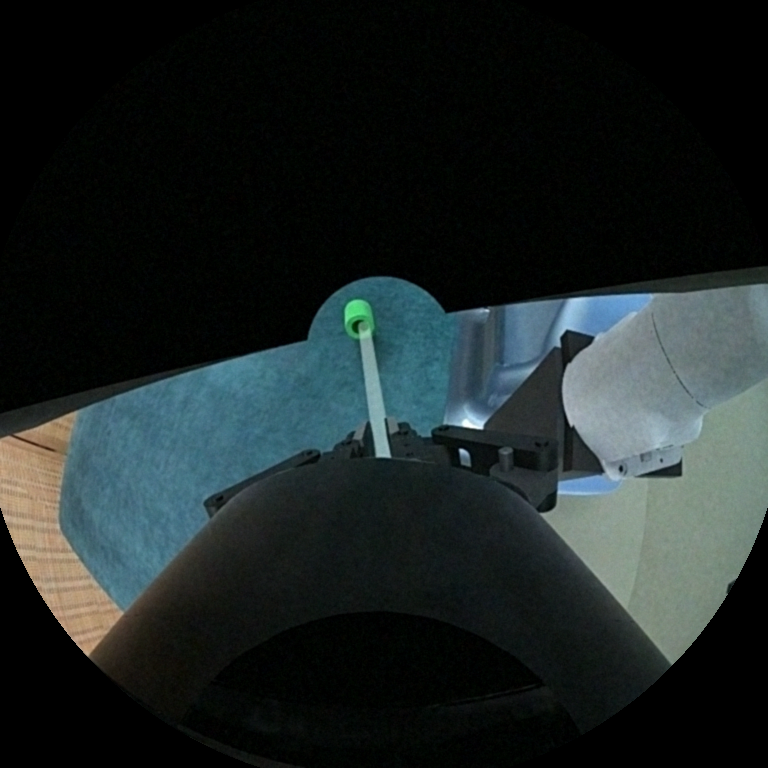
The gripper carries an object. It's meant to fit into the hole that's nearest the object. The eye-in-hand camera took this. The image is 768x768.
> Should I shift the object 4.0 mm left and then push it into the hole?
Yes. It's already straight, so go ahead.
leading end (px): (364,326)
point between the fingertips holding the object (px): (380,438)
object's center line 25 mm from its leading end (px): (366,341)
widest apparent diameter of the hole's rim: 17 px
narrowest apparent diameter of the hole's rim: 14 px
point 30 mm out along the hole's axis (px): (362,345)
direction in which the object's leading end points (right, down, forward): [-0.14, -0.71, 0.69]
